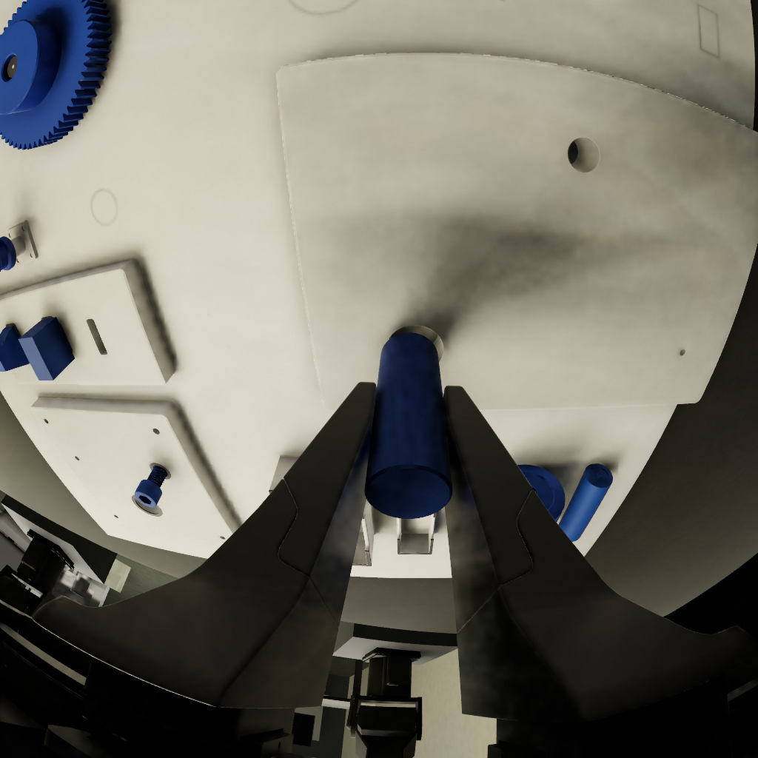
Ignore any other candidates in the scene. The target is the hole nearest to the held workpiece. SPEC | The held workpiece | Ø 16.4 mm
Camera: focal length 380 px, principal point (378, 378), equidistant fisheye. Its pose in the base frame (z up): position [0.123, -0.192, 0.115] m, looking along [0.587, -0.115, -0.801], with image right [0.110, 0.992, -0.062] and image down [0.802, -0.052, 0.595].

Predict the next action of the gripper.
Move the held workpiece 2 mm right. Then guide it straight in.
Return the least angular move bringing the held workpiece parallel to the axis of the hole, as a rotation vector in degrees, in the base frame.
[0, 2, 0]
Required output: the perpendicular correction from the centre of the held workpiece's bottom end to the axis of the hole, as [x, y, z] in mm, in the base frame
[0.5, 1.6, 0.0]
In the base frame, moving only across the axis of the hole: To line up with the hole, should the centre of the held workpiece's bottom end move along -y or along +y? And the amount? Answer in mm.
+y, 2 mm
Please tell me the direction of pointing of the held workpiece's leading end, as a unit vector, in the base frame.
[0.03, 0.00, -1.00]
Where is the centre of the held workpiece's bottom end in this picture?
(409, 357)
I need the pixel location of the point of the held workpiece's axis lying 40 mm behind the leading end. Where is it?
(408, 460)
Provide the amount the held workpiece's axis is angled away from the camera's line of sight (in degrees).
31.3°
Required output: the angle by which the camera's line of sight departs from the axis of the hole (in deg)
32.2°
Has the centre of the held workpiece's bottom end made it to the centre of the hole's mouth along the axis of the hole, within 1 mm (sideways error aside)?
No
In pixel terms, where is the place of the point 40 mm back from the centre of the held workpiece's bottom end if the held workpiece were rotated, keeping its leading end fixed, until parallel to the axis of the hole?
(409, 465)
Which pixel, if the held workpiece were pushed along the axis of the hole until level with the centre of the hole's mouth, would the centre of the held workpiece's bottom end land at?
(409, 349)
